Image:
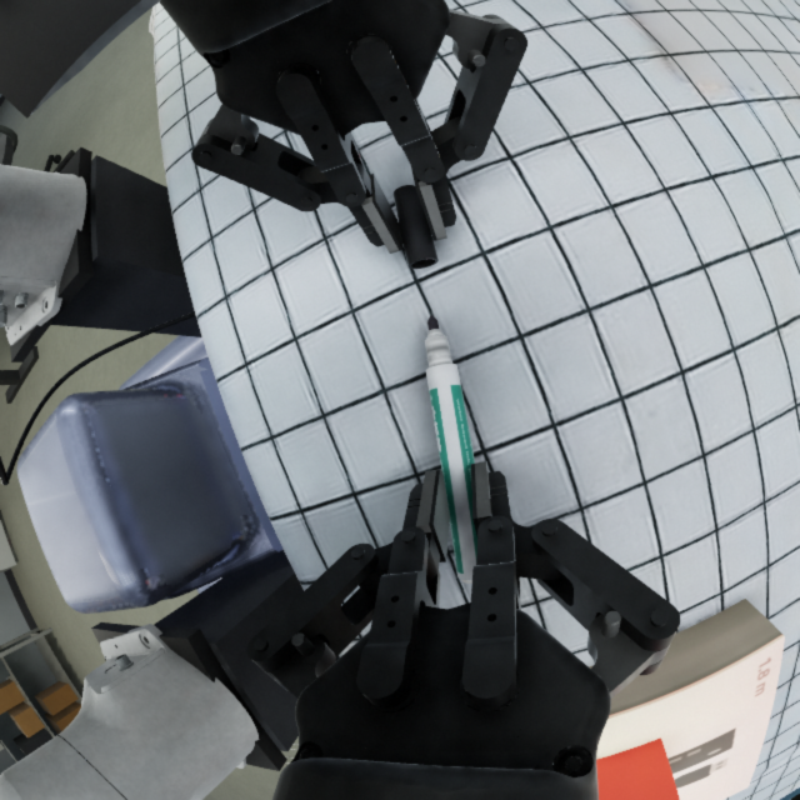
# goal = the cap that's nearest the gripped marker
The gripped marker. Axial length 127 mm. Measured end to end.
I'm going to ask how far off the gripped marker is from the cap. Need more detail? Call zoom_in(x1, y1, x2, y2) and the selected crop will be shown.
zoom_in(360, 230, 520, 390)
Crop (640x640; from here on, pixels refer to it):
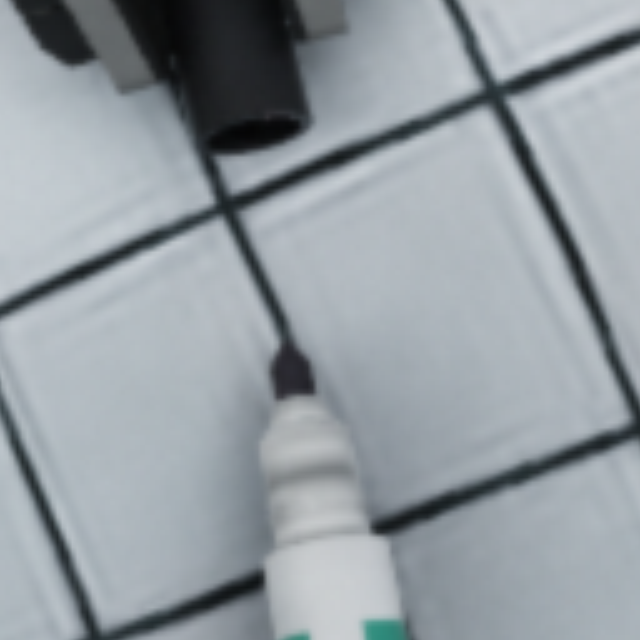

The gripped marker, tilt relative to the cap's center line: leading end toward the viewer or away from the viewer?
away

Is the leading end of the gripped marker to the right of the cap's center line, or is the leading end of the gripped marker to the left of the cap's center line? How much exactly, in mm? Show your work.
Leading end at (285, 341), cap at (253, 134)
Gap along the axis ≈ 28.0 mm
Pushed straight in, it lands at (236, 125)
Its miss has a component of 15.2 px to the left
Scale that way ≈ 8.04 px/mm
Offset = 15.2 / 8.04 = 1.9 mm
=> 1.9 mm left
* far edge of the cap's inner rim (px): (256, 148)
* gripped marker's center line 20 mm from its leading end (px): (315, 500)
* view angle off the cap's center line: 72°
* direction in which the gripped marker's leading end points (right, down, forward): [-0.16, -0.98, 0.13]
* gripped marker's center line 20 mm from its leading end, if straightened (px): (320, 503)
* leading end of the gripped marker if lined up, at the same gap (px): (302, 345)
